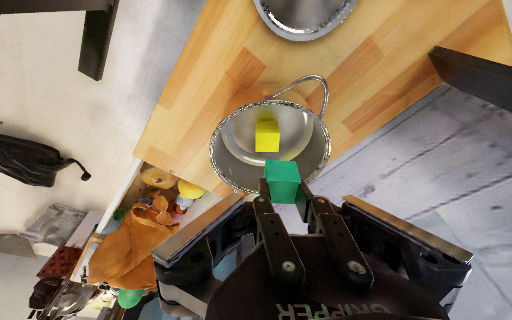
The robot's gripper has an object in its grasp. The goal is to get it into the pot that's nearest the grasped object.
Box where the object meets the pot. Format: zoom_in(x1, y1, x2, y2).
zoom_in(160, 20, 430, 290)
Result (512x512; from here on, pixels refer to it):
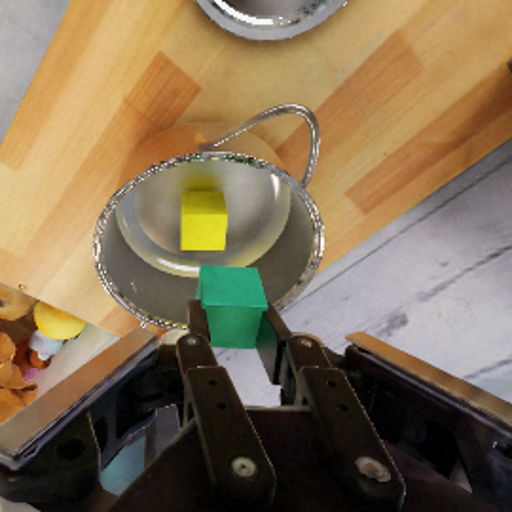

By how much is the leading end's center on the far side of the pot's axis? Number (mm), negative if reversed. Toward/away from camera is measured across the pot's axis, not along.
1.2

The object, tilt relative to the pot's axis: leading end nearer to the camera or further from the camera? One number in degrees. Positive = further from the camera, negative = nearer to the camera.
3

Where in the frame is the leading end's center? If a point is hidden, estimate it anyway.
(224, 287)

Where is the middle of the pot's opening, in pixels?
(207, 261)

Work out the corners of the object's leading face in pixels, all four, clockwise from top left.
(199, 263), (257, 267), (246, 308), (194, 306)

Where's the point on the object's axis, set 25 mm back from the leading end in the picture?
(229, 322)

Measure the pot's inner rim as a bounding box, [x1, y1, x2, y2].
[100, 160, 315, 329]

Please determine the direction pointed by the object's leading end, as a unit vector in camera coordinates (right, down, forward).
[0.00, -0.60, 0.80]

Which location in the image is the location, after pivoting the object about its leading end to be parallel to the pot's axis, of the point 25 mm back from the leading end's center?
(230, 324)

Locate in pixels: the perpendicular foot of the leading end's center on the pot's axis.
(209, 287)
